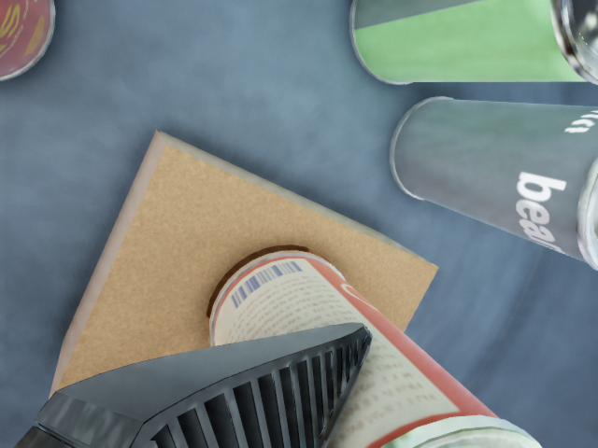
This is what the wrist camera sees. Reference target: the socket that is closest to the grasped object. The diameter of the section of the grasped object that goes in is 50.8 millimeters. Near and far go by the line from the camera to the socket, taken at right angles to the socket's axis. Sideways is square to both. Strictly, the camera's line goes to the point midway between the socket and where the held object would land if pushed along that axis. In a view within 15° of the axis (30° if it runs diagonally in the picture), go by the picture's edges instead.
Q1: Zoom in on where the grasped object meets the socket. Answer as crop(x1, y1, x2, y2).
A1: crop(180, 148, 480, 448)
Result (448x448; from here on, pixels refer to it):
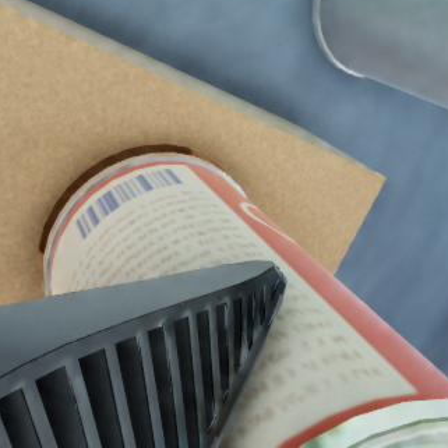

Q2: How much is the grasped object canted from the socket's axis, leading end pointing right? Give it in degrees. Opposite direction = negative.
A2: +1

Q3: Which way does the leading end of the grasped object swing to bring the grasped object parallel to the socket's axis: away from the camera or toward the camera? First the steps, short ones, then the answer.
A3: If it were straight, the grasped object would be seen about 35° from end-on
It's seen about 32° from end-on
Its back end leans 35 - 32 = 3° toward the camera, so its leading end points away from the camera
Final answer: Toward

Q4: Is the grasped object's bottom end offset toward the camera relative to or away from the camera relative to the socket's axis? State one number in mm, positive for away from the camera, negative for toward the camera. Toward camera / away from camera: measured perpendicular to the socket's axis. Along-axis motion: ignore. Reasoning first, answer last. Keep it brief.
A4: Leading end at (154, 256), socket at (148, 247)
Gap along the axis ≈ 5.8 mm
Pushed straight in, it lands at (146, 245)
Its miss has a component of 2.6 px toward the camera
Scale that way ≈ 3.5 px/mm
Offset = 2.6 / 3.5 = 0.7 mm
Final answer: -0.7
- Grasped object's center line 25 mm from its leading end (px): (190, 314)
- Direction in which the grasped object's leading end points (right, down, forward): [-0.32, -0.25, 0.92]
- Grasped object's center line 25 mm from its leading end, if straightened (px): (194, 318)
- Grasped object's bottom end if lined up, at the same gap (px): (155, 258)
